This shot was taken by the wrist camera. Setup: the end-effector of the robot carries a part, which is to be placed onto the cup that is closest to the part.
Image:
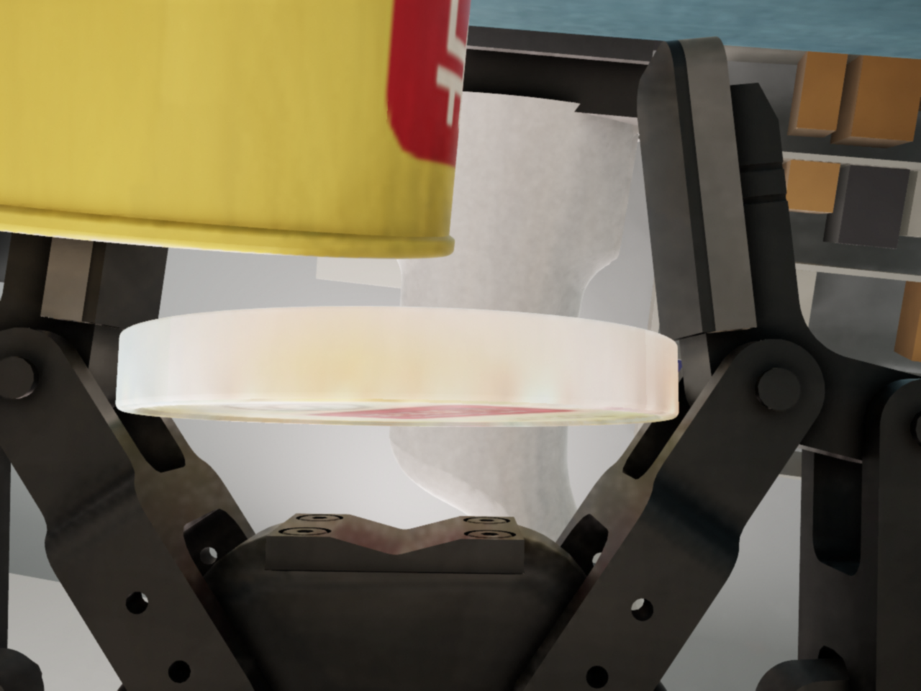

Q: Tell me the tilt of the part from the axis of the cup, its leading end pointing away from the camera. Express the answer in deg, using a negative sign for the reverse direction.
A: 16.5
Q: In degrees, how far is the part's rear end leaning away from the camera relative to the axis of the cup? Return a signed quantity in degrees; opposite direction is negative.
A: -16.5
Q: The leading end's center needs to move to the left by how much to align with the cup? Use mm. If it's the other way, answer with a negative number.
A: 27.9
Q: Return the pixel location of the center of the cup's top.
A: [194, 230]
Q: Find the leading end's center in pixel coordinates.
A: [403, 349]
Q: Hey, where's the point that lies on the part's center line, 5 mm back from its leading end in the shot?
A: [403, 387]
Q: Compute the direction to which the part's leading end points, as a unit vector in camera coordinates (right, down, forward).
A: [0.01, -0.99, 0.12]
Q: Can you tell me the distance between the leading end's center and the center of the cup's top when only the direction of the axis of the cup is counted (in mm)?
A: 13.2
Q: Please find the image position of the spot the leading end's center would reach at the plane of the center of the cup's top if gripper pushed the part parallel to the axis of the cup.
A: [412, 250]
